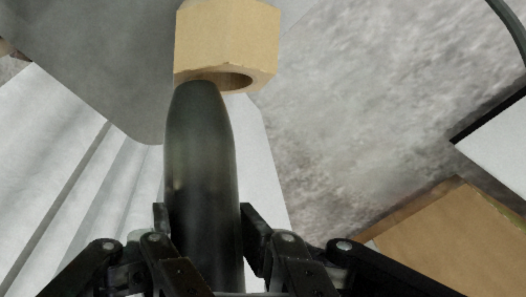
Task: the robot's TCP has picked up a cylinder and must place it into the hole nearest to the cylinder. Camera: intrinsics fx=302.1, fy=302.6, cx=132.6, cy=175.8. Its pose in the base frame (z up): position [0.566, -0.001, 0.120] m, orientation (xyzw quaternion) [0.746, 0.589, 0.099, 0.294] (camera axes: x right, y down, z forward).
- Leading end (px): (195, 89)
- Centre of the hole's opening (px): (219, 82)
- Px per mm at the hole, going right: 1.8
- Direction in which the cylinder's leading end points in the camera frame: [0.00, -0.98, 0.21]
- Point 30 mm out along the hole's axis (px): (216, 134)
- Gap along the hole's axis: 0.0052 m
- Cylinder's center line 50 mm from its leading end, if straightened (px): (190, 175)
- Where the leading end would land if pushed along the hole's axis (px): (195, 79)
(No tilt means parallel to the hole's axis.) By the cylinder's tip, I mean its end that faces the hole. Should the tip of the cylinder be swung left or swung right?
It should be swung right.
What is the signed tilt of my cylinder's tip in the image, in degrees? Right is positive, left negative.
-5.9°
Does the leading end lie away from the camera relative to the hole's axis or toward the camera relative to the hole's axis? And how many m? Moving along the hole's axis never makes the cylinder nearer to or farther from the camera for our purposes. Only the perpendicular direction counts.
Toward, 0.0057 m
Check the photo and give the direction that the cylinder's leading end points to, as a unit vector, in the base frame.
[-0.70, 0.06, -0.71]
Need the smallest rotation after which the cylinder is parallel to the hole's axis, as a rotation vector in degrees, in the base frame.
[6, 11, -5]
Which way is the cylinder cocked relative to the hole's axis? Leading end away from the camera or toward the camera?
Away
